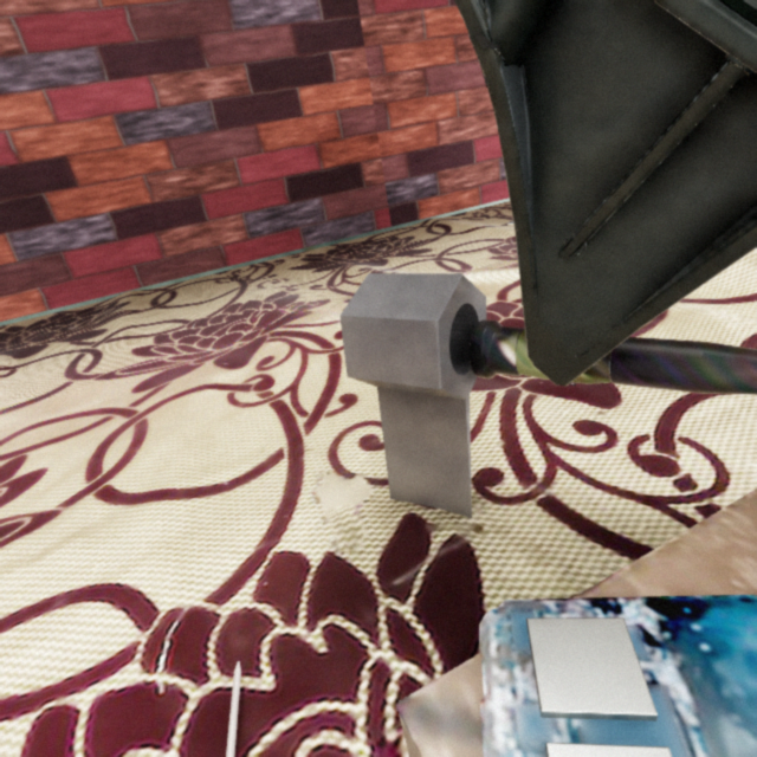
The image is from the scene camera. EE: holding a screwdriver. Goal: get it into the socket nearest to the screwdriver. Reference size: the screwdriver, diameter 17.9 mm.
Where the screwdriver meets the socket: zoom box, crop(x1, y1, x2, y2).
crop(400, 250, 710, 560)
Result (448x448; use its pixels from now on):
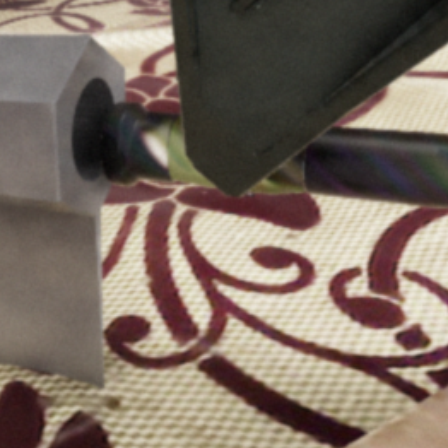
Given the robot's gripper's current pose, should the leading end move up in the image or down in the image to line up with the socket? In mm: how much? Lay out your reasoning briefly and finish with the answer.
Leading end at (116, 142), socket at (94, 130)
Gap along the axis ≈ 2.2 mm
Pushed straight in, it lands at (106, 142)
Its miss has a component of 10.9 px down in the image
Scale that way ≈ 4.76 px/mm
Offset = 10.9 / 4.76 = 2.3 mm
So: 2.3 mm up
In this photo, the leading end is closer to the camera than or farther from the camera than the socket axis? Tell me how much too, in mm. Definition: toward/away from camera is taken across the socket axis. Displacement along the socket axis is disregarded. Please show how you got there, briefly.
Leading end at (116, 142), socket at (94, 130)
Gap along the axis ≈ 2.2 mm
Pushed straight in, it lands at (106, 142)
Its miss has a component of 12.9 px farther from the camera
Scale that way ≈ 1.91 px/mm
Offset = 12.9 / 1.91 = 6.8 mm
So: 6.8 mm farther
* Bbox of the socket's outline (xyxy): [71, 78, 115, 181]
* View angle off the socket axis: 66°
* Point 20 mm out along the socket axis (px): (191, 137)
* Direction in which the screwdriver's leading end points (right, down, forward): [-0.83, -0.11, 0.54]
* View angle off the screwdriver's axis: 68°
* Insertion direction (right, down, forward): [-0.83, -0.11, 0.54]
